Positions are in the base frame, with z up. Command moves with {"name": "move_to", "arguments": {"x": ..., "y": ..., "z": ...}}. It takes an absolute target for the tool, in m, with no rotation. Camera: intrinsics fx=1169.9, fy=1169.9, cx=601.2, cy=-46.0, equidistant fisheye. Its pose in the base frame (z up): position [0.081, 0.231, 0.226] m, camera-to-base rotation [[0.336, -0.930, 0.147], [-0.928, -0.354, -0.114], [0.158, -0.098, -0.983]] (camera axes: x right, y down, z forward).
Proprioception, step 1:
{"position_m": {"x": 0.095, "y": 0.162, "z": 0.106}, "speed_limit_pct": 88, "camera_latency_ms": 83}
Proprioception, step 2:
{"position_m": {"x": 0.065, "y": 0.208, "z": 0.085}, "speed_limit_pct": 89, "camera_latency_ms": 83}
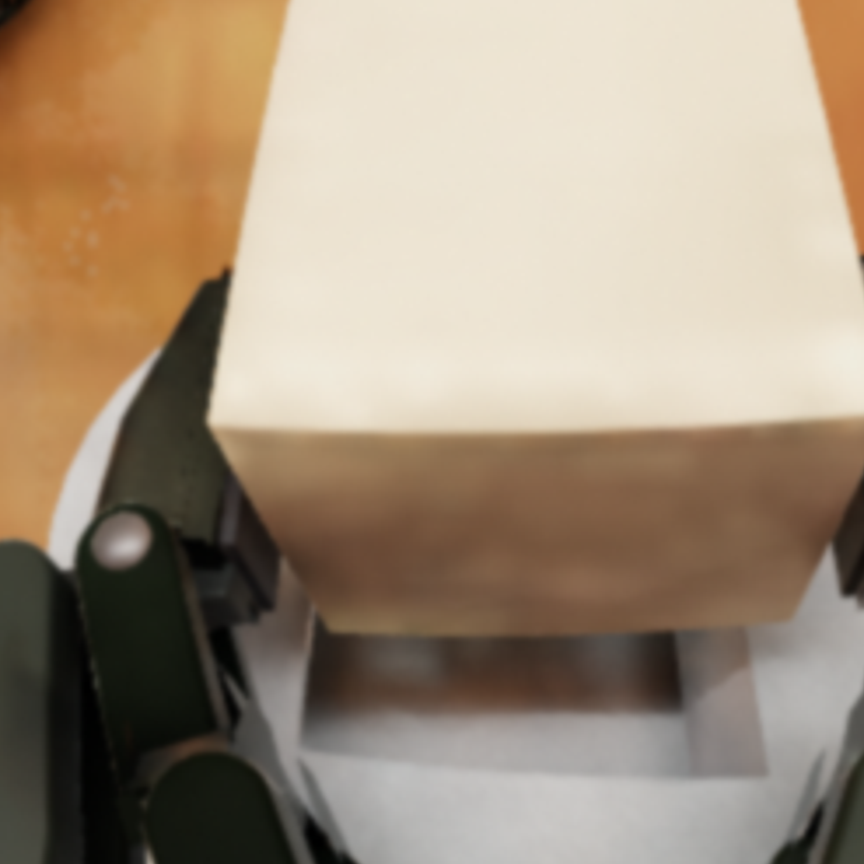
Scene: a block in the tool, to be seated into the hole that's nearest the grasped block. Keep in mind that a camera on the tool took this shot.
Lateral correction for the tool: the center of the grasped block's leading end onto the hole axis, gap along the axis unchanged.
{"name": "move_to", "arguments": {"x": 0.058, "y": 0.206, "z": 0.096}}

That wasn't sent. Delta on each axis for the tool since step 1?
{"x": -0.030, "y": 0.046, "z": -0.021}
